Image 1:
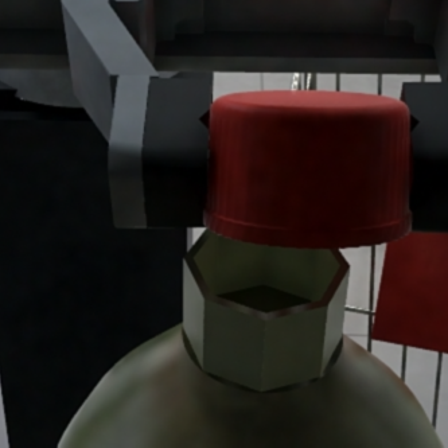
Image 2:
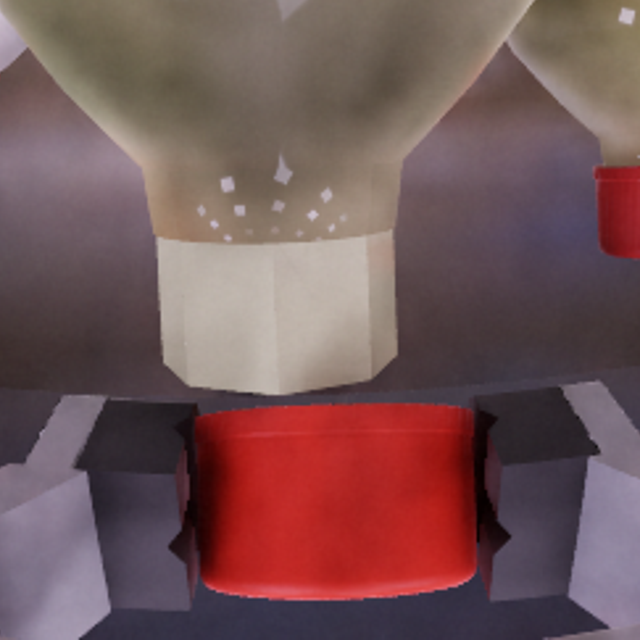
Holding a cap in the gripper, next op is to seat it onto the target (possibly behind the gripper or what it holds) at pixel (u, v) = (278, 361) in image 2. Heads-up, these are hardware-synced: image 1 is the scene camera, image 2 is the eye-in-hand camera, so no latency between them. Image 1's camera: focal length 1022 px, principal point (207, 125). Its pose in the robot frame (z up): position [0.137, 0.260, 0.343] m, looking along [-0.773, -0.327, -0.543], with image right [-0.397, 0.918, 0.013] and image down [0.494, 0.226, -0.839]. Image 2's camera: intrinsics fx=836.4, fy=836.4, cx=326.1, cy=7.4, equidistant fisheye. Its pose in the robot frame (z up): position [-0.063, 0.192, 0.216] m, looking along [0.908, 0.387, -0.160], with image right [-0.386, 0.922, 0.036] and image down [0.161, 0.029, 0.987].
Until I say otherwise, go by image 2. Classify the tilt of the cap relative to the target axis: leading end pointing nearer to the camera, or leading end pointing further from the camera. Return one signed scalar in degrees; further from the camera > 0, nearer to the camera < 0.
26
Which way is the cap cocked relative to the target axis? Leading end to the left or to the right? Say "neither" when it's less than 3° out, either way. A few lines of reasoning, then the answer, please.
Leading end at (334, 421)
10 mm back along its center line: (336, 509)
If it were straight, that would be at (337, 501)
The difference has a component of 1.9 px to the left
At about 9.13 px/mm, that's 1.9 / 9.13 = 0.2 mm
Its back end leans asin(0.2 / 10) = 1° that way, so its leading end points to the right
Answer: neither
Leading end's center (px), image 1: (306, 224)
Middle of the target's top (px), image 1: (265, 261)
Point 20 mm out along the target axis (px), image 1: (271, 154)
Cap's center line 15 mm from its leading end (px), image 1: (308, 124)
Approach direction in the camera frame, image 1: [-0.01, 0.84, 0.54]
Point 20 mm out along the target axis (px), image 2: (286, 522)
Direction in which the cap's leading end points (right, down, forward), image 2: [-0.03, -0.82, 0.57]
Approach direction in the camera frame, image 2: [-0.04, -0.99, 0.16]
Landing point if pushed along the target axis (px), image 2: (331, 360)
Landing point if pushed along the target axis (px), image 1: (303, 261)
